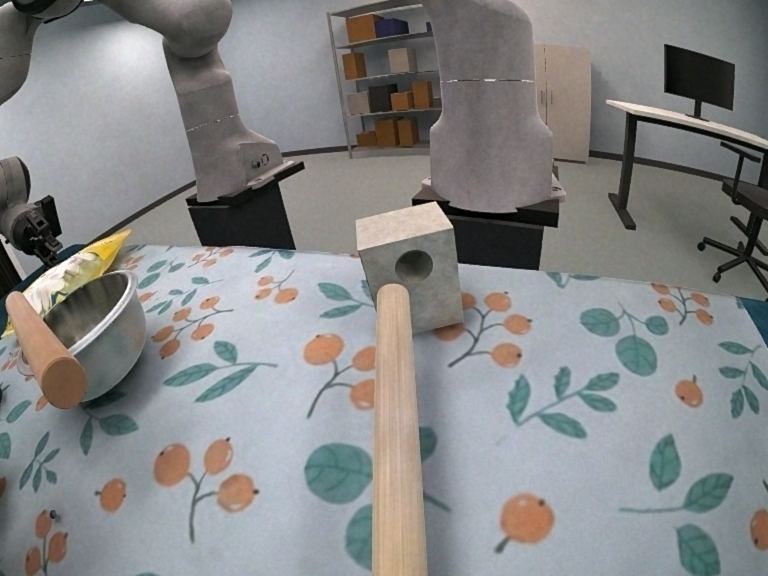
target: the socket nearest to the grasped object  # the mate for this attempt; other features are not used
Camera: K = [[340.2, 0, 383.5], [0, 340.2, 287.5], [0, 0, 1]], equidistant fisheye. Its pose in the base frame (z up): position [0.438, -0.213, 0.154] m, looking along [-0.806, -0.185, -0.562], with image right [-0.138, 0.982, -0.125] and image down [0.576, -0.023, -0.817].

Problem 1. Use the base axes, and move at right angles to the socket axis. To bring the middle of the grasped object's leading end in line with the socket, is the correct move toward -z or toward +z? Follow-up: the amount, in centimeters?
+z, 0.53 cm
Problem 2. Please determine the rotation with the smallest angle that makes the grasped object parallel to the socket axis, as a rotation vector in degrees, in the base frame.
[1, -4, 6]
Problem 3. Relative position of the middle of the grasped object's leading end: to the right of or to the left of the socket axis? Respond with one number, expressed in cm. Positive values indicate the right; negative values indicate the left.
-1.55
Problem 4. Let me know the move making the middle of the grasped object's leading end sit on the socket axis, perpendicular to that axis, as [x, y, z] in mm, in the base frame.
[-3.5, 14.5, 5.3]
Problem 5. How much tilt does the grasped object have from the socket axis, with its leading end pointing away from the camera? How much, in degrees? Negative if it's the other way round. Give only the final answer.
-3
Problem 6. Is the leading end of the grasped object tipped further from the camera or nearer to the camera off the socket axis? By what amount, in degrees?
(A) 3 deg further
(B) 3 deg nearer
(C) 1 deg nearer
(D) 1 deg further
B
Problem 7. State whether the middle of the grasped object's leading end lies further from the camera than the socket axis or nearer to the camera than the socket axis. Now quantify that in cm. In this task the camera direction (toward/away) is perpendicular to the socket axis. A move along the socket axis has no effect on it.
Further, 0.33 cm
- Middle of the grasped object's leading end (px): [392, 295]
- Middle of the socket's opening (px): [414, 267]
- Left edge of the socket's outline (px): [395, 272]
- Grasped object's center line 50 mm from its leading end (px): [395, 369]
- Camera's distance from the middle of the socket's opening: 19.4 cm
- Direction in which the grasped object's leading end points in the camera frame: [0.00, -0.62, 0.79]
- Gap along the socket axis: 1.64 cm
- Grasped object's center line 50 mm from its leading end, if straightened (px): [407, 362]
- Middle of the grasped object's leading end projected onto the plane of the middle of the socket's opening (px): [389, 278]
